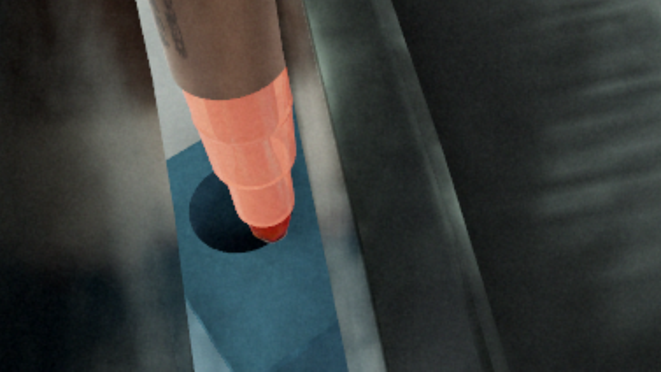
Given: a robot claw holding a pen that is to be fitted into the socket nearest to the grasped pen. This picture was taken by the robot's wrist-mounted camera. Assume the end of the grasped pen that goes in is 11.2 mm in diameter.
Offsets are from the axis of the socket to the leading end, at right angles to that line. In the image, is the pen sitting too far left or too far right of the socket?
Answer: Right
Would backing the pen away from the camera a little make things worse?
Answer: No
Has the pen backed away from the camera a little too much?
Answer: No
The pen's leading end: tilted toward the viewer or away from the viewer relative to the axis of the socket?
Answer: toward
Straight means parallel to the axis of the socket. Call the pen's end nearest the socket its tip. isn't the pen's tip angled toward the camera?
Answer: yes
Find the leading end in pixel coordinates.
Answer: (274,236)
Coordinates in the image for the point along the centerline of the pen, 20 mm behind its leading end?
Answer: (243,106)
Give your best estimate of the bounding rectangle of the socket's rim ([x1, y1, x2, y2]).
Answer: [188, 162, 293, 253]
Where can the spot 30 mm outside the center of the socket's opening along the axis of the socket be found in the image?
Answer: (188,25)
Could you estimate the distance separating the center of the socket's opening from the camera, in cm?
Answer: 11.6 cm
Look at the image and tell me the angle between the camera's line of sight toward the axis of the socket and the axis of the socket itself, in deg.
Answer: 34 degrees
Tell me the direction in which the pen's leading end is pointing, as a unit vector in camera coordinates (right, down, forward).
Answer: [0.16, 0.75, 0.64]
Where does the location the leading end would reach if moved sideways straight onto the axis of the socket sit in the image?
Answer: (236,190)
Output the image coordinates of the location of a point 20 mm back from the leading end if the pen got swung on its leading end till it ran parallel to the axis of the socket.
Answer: (245,120)
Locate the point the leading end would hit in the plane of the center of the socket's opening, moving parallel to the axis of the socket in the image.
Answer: (278,252)
